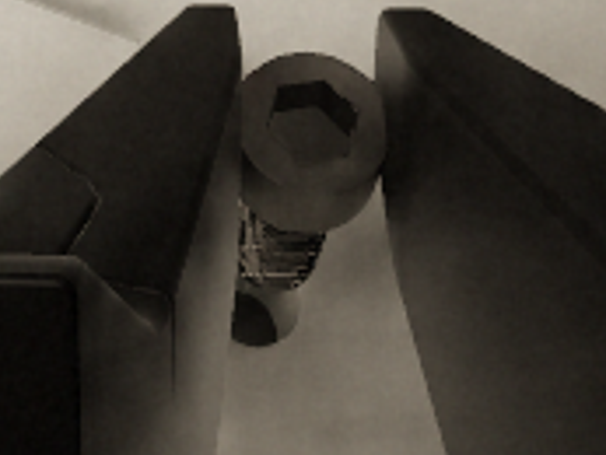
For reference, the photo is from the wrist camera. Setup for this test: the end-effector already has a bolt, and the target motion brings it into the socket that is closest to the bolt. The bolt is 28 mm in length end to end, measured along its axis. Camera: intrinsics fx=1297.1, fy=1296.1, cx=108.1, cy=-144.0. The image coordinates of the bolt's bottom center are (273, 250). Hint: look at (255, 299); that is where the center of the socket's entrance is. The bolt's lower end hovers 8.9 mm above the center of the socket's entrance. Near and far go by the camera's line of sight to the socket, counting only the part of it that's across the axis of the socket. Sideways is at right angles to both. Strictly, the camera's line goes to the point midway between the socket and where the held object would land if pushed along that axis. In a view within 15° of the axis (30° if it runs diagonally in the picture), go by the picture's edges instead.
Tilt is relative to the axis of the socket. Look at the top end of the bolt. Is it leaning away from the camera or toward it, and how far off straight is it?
Away from the camera, 2 degrees
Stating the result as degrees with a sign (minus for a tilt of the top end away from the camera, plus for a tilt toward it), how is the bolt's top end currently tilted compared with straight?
-2°
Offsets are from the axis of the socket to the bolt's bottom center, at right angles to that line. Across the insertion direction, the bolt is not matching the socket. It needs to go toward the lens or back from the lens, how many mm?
Toward the lens, 2 mm.
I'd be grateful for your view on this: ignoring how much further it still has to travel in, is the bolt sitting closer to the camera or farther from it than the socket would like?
farther
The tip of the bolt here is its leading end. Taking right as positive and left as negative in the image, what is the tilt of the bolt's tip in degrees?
5°
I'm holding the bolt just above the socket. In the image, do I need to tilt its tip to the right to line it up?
No
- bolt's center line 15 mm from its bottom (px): (292, 187)
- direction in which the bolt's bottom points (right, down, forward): [-0.01, 0.61, 0.79]
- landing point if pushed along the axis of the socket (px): (259, 276)
